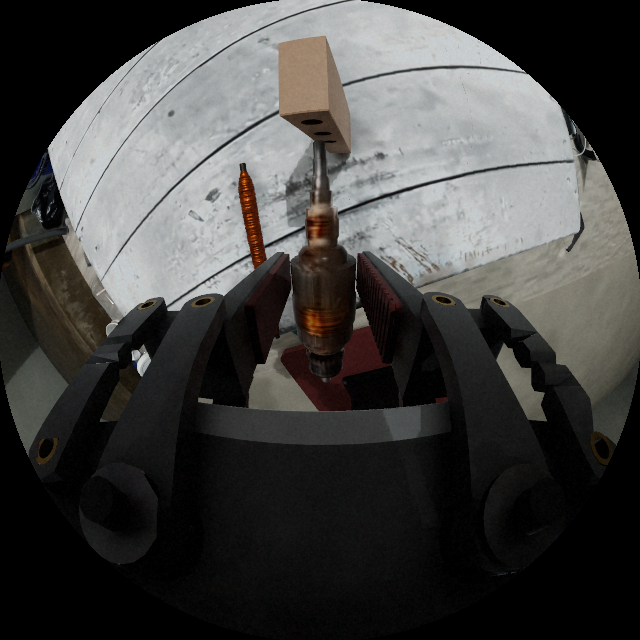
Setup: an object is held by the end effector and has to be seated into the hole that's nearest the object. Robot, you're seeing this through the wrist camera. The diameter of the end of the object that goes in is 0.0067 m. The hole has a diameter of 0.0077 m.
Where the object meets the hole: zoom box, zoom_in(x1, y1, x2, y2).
zoom_in(270, 100, 370, 200)
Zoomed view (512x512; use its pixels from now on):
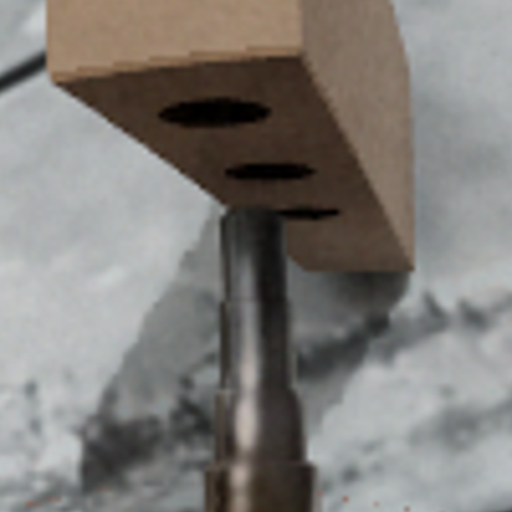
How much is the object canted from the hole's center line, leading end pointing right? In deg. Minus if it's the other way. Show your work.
Leading end at [252, 211]
20 mm back along its center line: [259, 417]
If it were straight, that would be at [257, 417]
The difference has a component of 1.5 px right
At about 11.19 px/mm, that's 1.5 / 11.19 = 0.1 mm
Its rear end leans asin(0.1 / 20) = 0° that way
Final answer: 0
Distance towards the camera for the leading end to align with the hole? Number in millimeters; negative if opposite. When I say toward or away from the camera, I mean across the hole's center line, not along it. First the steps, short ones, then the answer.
Leading end at [252, 211], hole at [269, 172]
Gap along the axis ≈ 2.9 mm
Pushed straight in, it lands at [251, 182]
Its miss has a component of 10.0 px away from the camera
Scale that way ≈ 2.34 px/mm
Offset = 10.0 / 2.34 = 4.3 mm
Final answer: 4.3
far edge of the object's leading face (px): [252, 217]
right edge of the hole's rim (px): [315, 171]
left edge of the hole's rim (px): [224, 173]
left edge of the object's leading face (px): [219, 212]
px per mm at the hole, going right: 12.0
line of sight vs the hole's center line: 77°
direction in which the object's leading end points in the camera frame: [-0.03, -0.83, -0.56]
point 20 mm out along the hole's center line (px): [275, 385]
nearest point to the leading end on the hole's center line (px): [270, 202]
